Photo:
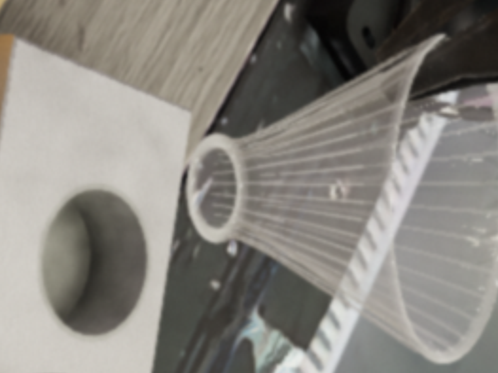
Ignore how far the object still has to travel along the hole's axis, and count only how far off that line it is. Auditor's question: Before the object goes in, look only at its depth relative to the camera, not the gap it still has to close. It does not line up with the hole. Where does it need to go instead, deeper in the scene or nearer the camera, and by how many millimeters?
Nearer the camera, 17.2 mm
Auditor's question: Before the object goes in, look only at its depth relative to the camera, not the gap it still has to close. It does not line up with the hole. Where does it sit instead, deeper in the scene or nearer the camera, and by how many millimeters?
Deeper in the scene, 17.2 mm
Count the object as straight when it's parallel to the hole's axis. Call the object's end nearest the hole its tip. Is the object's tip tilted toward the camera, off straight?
Yes.
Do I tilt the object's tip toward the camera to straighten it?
No.
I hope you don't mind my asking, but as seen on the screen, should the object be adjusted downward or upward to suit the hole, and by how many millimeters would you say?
Downward, 25.4 mm
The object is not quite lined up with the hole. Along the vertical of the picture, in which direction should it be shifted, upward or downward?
Downward
